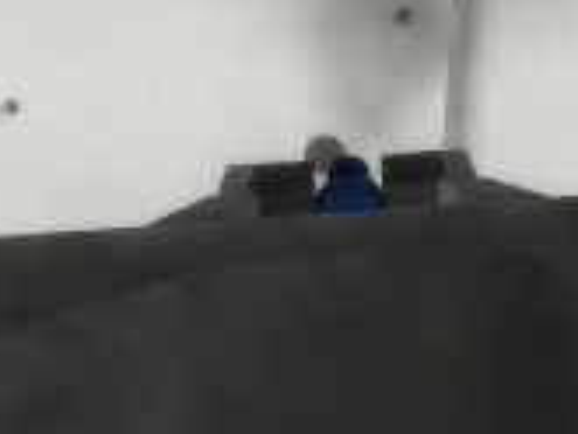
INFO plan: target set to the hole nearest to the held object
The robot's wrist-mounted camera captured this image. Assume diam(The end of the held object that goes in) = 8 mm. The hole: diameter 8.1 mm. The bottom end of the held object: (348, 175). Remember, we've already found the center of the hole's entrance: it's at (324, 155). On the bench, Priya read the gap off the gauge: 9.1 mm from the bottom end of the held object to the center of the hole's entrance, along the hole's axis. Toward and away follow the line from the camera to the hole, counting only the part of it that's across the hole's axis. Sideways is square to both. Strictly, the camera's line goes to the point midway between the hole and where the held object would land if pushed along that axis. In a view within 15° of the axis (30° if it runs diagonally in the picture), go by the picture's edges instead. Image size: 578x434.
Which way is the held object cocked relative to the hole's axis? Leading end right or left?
left
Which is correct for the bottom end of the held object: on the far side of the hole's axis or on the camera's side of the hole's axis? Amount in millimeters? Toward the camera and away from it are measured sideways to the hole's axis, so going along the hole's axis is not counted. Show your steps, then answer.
Leading end at (348, 175), hole at (324, 155)
Gap along the axis ≈ 9.1 mm
Pushed straight in, it lands at (357, 156)
Its miss has a component of 15.1 px towards the camera
Scale that way ≈ 4.7 px/mm
Offset = 15.1 / 4.7 = 3.2 mm
Answer: 3.2 mm to the camera's side
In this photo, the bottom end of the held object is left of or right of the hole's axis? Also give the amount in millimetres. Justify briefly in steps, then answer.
Leading end at (348, 175), hole at (324, 155)
Gap along the axis ≈ 9.1 mm
Pushed straight in, it lands at (357, 156)
Its miss has a component of 29.9 px right
Scale that way ≈ 5.07 px/mm
Offset = 29.9 / 5.07 = 5.9 mm
Answer: 5.9 mm right
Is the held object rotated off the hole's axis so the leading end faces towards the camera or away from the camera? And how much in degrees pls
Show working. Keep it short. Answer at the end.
Leading end at (348, 175)
20 mm back along its center line: (350, 209)
If it were straight, that would be at (325, 223)
The difference has a component of 23.2 px towards the camera
At about 5.46 px/mm, that's 23.2 / 5.46 = 4.2 mm
Its back end leans asin(4.2 / 20) = 12° that way, so its leading end points away from the camera
Answer: 12° away
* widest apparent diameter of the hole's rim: 41 px
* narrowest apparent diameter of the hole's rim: 38 px
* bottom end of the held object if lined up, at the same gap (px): (314, 173)
